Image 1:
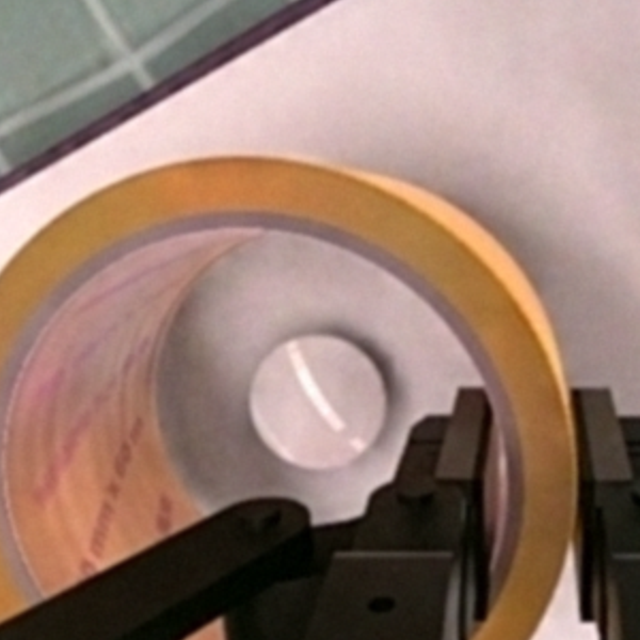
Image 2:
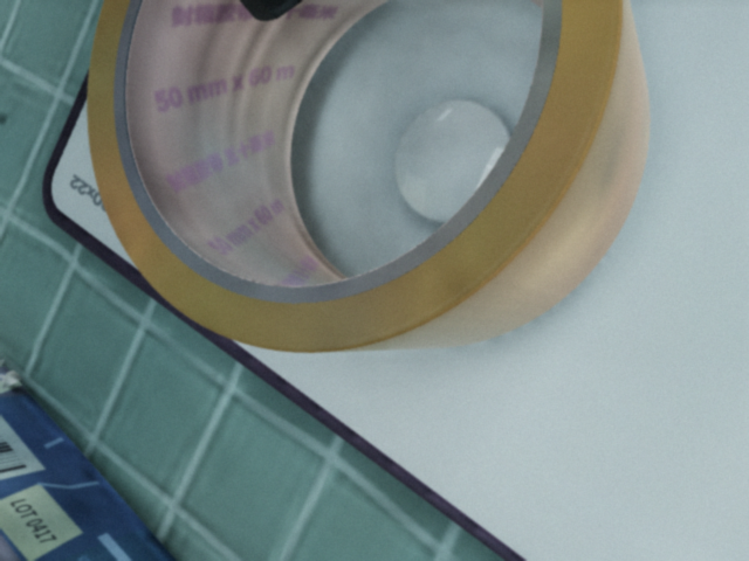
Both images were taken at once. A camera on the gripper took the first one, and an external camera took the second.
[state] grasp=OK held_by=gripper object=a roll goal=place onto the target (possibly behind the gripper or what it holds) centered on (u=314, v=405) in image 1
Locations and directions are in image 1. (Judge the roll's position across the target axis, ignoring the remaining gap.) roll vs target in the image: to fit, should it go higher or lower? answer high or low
low

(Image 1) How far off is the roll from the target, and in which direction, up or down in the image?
1 mm up

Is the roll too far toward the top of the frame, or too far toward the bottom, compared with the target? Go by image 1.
Too far toward the top

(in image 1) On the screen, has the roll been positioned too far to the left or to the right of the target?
It has been positioned too far to the right.

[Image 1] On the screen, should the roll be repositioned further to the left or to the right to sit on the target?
It should be repositioned further to the left.

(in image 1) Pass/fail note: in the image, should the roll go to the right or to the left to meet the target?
To the left
